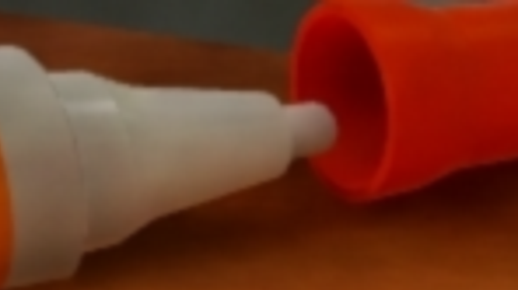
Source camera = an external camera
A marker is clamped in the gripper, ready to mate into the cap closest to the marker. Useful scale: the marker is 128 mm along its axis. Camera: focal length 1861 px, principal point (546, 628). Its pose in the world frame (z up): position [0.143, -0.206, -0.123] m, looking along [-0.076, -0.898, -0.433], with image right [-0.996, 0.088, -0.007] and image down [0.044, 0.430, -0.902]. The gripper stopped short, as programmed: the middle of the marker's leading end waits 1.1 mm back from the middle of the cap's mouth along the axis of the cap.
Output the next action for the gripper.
It's lined up and straight, so push it straight in.
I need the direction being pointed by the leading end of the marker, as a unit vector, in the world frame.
[-0.83, -0.55, 0.00]
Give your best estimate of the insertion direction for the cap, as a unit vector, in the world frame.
[-0.84, -0.54, 0.00]
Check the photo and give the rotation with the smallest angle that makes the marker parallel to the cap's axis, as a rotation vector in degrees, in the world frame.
[0, 0, 0]
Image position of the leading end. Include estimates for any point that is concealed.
(329, 126)
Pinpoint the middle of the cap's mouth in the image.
(340, 103)
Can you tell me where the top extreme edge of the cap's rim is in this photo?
(326, 15)
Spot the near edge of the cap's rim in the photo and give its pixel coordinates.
(385, 97)
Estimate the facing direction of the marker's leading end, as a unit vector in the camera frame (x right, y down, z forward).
[0.78, -0.27, 0.56]
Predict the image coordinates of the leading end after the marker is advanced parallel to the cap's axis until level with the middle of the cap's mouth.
(341, 124)
